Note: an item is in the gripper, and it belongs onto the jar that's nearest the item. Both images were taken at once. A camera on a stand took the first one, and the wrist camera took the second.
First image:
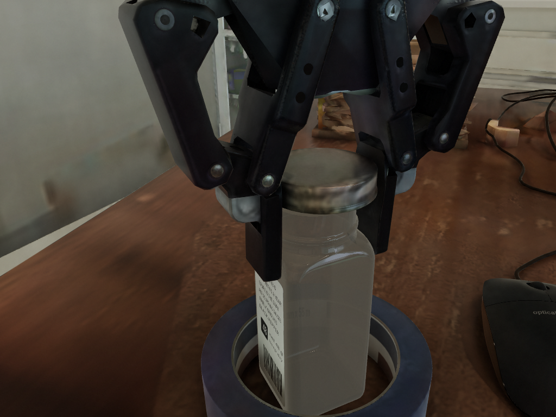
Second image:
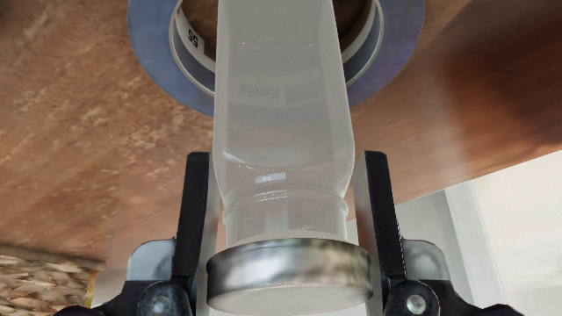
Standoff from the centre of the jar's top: 5 mm
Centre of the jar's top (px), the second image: (287, 252)
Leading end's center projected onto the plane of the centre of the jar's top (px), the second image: (287, 245)
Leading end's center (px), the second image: (288, 263)
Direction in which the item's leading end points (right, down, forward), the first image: [0.01, 0.90, 0.44]
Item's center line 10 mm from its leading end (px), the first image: (320, 166)
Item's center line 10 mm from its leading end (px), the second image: (290, 300)
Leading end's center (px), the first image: (320, 189)
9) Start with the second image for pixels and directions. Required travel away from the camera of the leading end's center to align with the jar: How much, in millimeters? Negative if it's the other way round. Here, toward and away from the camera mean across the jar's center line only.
+6
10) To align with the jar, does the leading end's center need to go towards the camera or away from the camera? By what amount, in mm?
Away, 6 mm
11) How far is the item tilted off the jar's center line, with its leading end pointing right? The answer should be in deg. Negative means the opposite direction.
0
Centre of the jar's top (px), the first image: (312, 195)
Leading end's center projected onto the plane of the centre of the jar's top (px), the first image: (320, 201)
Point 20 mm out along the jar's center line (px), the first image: (313, 150)
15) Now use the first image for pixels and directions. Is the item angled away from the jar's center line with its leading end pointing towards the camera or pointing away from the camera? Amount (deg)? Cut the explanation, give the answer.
0°
